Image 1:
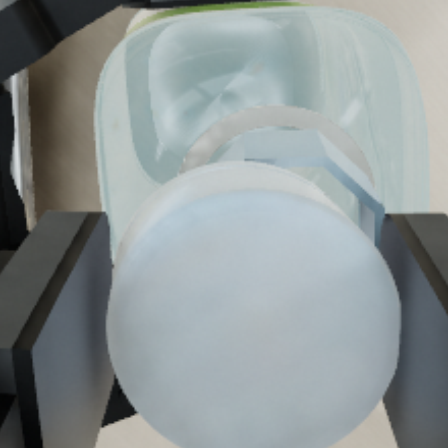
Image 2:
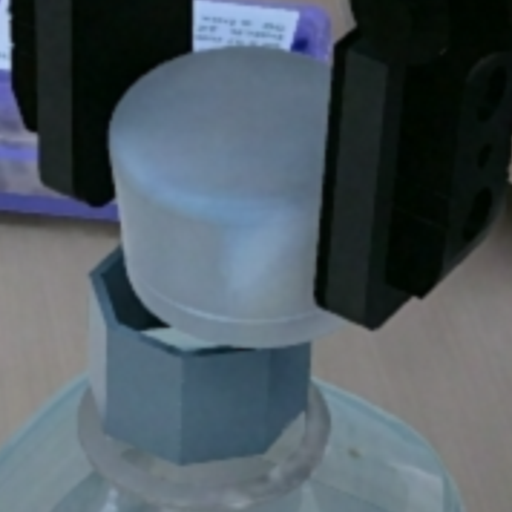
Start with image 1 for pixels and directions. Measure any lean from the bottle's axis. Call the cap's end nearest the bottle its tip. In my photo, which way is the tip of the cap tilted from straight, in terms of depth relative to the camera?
Away from the camera

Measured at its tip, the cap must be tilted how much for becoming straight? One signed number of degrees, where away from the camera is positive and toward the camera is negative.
-5°

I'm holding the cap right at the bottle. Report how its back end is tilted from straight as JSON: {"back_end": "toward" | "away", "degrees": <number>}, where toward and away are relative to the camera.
{"back_end": "toward", "degrees": 5}

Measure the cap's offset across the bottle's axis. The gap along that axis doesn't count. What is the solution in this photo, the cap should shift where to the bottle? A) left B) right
B

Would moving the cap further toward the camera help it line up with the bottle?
Yes

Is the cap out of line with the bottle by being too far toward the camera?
No

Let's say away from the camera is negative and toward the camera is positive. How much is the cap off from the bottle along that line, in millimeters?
-2 mm
